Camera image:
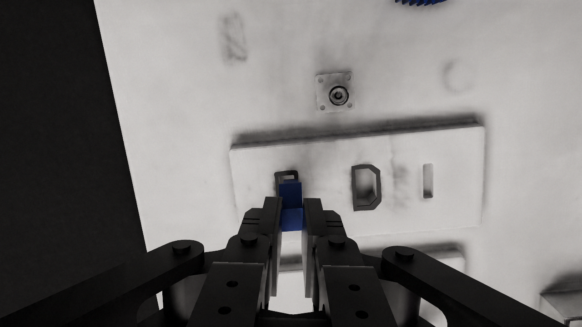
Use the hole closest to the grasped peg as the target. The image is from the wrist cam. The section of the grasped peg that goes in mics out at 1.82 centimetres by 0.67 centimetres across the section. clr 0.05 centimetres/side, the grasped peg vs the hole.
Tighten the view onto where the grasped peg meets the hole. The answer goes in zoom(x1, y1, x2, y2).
zoom(240, 150, 340, 250)
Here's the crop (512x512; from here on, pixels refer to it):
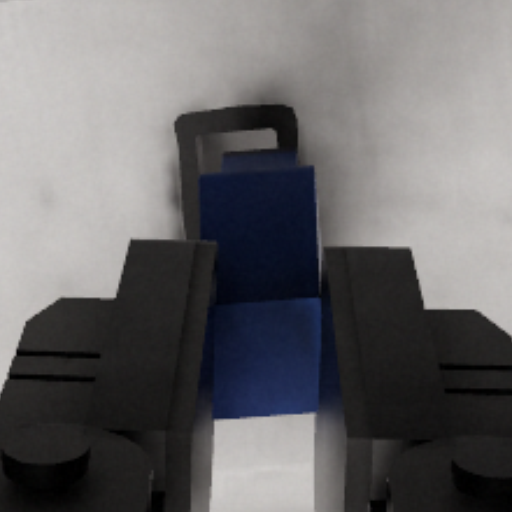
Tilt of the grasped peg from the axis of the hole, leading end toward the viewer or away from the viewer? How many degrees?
away, 1 deg
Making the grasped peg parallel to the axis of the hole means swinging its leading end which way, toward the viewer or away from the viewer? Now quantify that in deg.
toward, 1 deg
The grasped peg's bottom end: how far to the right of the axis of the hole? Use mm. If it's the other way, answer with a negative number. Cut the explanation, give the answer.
+2.1
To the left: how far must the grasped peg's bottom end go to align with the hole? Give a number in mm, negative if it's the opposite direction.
+2.1
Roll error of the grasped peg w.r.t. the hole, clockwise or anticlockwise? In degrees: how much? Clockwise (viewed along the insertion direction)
clockwise, 1 deg
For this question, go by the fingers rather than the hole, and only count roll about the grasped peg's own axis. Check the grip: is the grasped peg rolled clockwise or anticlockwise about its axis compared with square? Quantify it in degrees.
anticlockwise, 6 deg
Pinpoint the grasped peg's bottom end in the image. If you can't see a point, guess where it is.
[267, 245]
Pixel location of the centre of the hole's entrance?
[245, 230]
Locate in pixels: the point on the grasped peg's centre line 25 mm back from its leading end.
[265, 354]
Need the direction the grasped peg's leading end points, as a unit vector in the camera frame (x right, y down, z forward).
[0.01, -0.26, 0.97]
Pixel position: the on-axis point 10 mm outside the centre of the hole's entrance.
[244, 270]
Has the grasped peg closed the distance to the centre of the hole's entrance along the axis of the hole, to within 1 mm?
no
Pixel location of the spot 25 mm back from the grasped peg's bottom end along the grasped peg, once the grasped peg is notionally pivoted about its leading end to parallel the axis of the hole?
[268, 357]
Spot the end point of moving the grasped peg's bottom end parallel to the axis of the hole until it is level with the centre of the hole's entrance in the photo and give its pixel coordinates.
[267, 231]
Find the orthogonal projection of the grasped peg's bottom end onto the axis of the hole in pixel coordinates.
[244, 245]
